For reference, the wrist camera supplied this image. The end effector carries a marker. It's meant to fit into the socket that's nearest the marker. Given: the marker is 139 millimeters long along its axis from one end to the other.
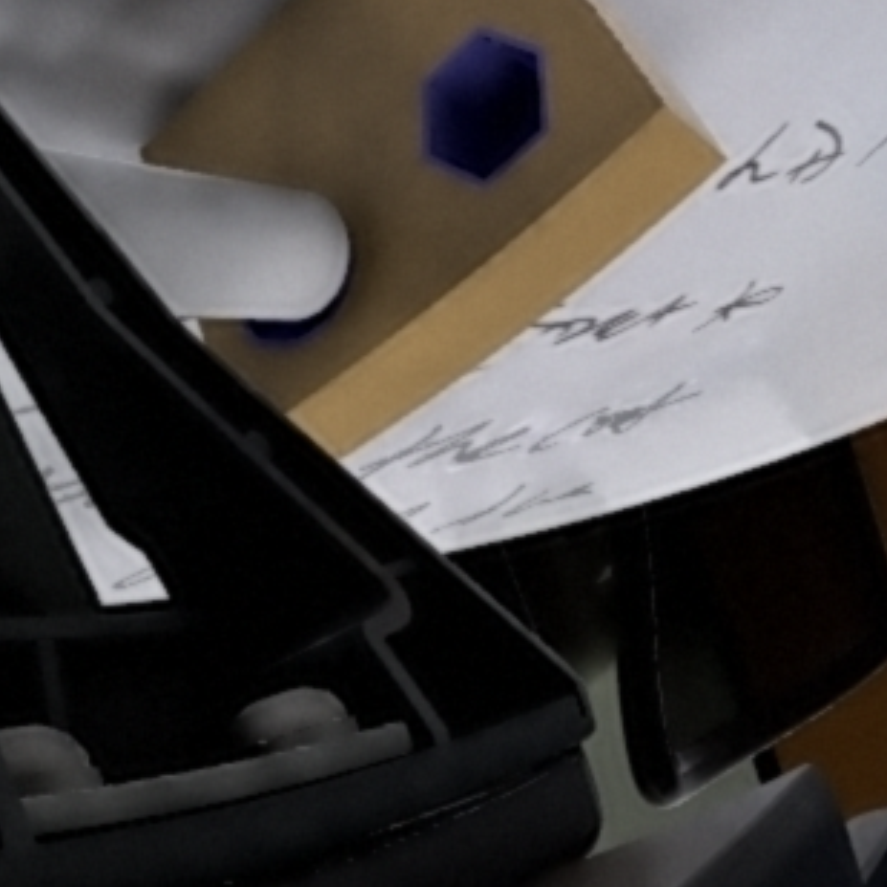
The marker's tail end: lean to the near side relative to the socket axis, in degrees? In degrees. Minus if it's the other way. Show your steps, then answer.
If it were straight, the marker would be seen about 40° from end-on
It's seen about 38° from end-on
Its tail end leans 40 - 38 = 2° to the near side, so its leading end points to the far side
Final answer: +2
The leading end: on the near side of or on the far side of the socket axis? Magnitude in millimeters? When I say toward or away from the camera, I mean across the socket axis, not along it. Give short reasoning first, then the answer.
Leading end at (303, 256), socket at (289, 275)
Gap along the axis ≈ 2.5 mm
Pushed straight in, it lands at (314, 259)
Its miss has a component of 19.2 px to the near side
Scale that way ≈ 5.52 px/mm
Offset = 19.2 / 5.52 = 3.5 mm
Final answer: 3.5 mm to the near side
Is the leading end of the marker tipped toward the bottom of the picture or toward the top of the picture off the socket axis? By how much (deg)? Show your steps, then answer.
Leading end at (303, 256)
30 mm back along its center line: (141, 239)
If it were straight, that would be at (142, 205)
The difference has a component of 32.6 px toward the bottom of the picture
At about 8.79 px/mm, that's 32.6 / 8.79 = 3.7 mm
Its tail end leans asin(3.7 / 30) = 7° that way, so its leading end points toward the top of the picture
Final answer: 7° up
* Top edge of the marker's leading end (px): (317, 193)
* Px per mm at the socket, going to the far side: 5.4
